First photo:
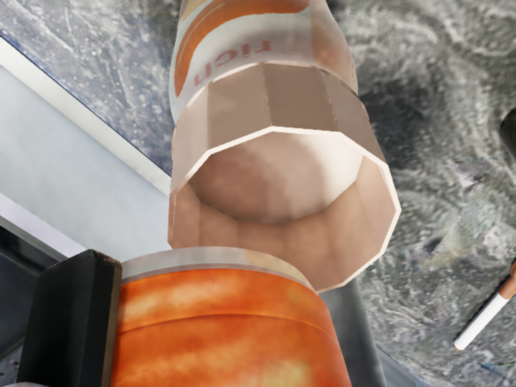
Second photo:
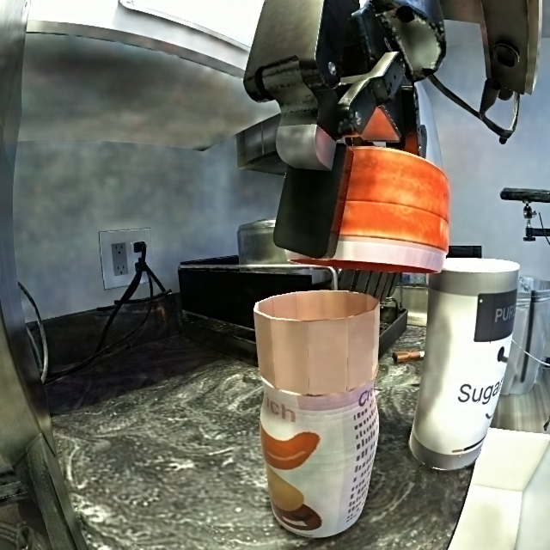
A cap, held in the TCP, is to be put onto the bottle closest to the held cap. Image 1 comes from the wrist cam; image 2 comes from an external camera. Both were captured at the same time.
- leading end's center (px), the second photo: (363, 266)
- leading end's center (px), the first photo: (190, 321)
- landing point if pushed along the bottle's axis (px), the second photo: (364, 311)
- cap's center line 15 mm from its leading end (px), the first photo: (195, 376)

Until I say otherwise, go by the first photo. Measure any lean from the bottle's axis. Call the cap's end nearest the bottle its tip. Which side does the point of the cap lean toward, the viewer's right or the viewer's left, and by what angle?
The viewer's left, 6°

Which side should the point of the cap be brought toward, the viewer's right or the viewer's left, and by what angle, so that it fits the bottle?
The viewer's right, 6°
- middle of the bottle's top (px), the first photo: (283, 226)
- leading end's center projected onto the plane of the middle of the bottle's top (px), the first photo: (192, 266)
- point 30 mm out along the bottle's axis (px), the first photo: (296, 313)
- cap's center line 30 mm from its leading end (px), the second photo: (366, 198)
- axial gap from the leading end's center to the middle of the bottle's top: 20 mm
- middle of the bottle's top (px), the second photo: (316, 302)
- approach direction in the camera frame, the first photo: [-0.07, -0.63, 0.77]

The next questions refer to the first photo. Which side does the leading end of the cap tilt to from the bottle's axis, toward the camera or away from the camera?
toward
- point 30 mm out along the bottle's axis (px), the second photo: (313, 243)

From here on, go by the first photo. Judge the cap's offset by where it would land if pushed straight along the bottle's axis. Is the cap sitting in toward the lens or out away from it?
out

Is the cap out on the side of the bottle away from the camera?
Yes
